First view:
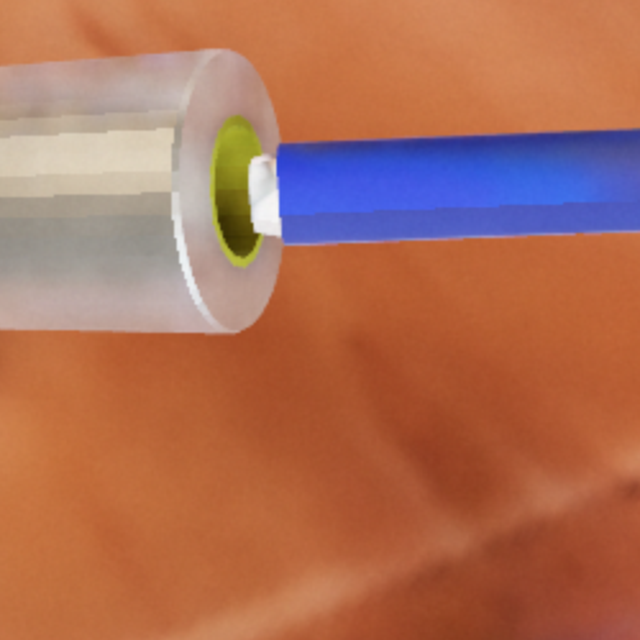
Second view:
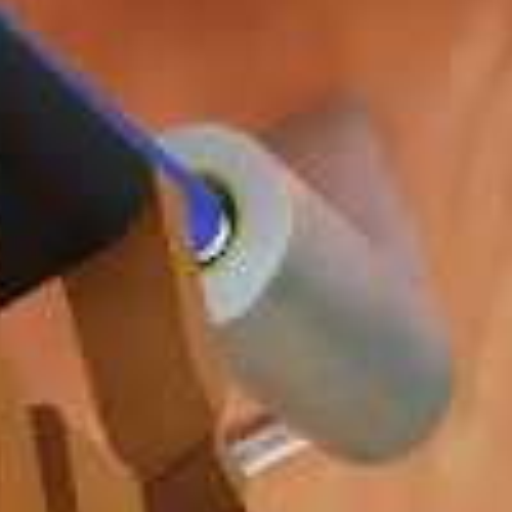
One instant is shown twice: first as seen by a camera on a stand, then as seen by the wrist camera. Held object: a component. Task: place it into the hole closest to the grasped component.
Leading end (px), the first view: (253, 195)
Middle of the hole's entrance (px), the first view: (241, 191)
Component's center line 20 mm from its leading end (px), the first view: (473, 188)
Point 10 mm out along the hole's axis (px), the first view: (338, 188)
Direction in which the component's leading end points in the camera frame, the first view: [-1.00, 0.03, 0.02]
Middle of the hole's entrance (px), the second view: (192, 221)
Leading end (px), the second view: (207, 235)
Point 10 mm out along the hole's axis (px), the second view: (155, 190)
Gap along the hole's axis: 3 mm
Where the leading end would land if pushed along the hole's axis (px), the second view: (220, 246)
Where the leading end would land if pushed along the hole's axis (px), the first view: (219, 196)

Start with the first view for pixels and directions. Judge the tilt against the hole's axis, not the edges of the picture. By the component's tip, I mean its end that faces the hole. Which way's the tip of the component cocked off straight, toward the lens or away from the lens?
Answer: Toward

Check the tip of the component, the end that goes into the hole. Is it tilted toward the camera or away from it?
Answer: Toward the camera

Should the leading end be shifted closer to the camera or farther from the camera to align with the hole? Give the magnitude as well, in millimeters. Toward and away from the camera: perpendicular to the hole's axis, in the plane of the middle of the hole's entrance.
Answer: 5 mm farther

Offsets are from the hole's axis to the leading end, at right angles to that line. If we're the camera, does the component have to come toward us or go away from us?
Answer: away from us
